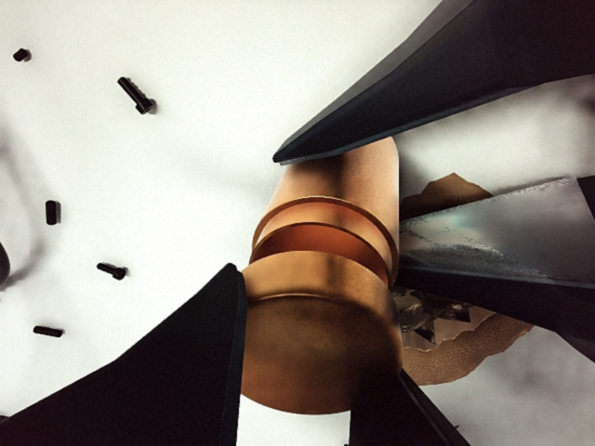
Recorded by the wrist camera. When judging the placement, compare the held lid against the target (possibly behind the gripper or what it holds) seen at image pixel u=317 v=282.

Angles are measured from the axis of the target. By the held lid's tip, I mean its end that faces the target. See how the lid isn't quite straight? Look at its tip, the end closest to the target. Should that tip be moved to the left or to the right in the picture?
Right
